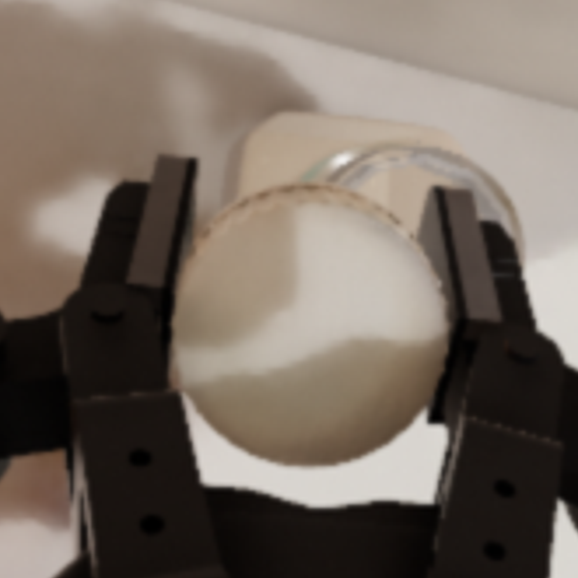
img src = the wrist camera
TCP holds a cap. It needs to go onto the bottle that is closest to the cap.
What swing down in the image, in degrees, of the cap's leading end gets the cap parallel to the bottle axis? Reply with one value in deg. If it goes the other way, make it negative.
6
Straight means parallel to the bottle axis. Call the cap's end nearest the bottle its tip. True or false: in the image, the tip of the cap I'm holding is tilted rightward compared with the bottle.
True
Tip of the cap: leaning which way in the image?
Right
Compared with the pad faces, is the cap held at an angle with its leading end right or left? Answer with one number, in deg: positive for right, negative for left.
0
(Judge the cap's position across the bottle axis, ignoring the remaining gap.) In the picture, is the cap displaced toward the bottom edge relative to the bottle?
Yes
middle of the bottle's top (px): (417,257)
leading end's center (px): (305,308)
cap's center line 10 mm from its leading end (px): (309,324)
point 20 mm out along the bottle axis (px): (444,266)
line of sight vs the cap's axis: 14°
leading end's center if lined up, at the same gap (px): (435,263)
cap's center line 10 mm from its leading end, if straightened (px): (312,317)
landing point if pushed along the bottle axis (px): (297,299)
